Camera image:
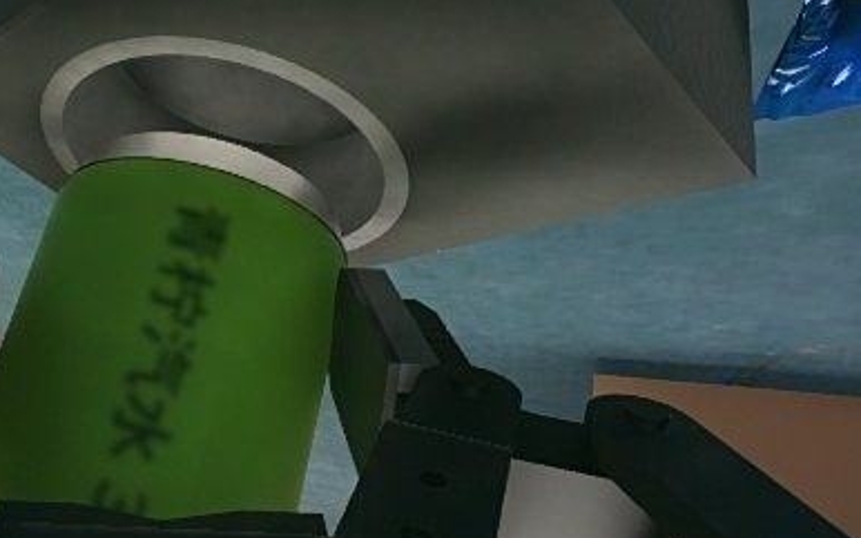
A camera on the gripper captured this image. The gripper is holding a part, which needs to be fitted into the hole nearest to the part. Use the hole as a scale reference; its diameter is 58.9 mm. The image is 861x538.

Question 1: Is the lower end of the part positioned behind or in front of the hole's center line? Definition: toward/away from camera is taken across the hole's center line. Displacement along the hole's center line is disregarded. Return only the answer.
Behind
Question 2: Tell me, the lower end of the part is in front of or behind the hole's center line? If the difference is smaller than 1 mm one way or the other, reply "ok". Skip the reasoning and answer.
Behind
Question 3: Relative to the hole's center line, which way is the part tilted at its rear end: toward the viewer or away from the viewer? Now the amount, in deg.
Away, 4°
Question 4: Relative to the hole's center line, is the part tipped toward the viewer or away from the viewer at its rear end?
Away
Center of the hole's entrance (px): (218, 164)
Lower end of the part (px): (210, 204)
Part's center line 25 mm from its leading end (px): (175, 326)
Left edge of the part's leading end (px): (84, 168)
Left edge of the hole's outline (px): (61, 120)
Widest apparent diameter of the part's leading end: 264 px
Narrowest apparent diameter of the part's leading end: 118 px
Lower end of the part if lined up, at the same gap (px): (215, 175)
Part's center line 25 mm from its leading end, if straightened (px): (176, 323)
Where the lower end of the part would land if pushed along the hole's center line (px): (213, 194)
